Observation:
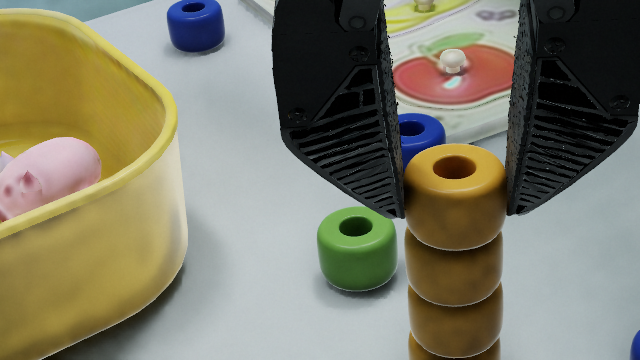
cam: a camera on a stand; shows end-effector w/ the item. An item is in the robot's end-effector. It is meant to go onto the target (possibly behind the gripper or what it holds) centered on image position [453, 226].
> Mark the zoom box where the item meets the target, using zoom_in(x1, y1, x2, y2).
zoom_in(390, 110, 590, 310)
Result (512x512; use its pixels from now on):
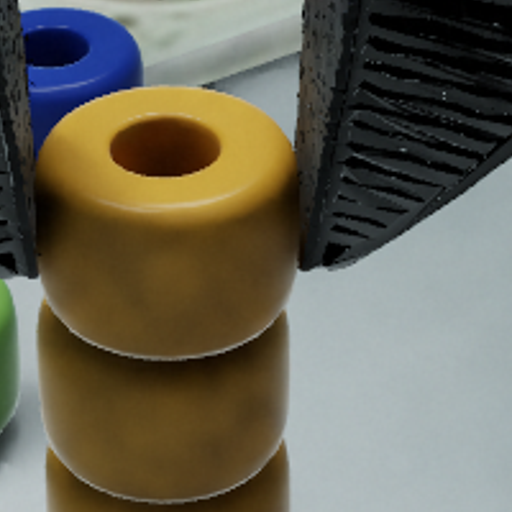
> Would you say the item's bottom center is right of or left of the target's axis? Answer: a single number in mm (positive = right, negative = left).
+0.7
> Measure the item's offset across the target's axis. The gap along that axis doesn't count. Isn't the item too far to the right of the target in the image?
Yes
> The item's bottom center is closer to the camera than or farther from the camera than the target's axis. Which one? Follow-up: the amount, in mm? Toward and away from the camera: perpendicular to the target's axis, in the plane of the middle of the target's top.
2.5 mm closer
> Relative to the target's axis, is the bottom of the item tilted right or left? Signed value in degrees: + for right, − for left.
0
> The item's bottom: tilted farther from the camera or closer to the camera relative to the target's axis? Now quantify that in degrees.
0 deg
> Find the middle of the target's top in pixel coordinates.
(161, 297)
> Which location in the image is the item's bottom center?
(167, 293)
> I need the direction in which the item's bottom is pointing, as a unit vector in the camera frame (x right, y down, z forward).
[0.08, 0.83, 0.55]
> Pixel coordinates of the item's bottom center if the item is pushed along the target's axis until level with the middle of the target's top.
(168, 310)
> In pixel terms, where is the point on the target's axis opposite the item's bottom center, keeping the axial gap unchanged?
(160, 280)
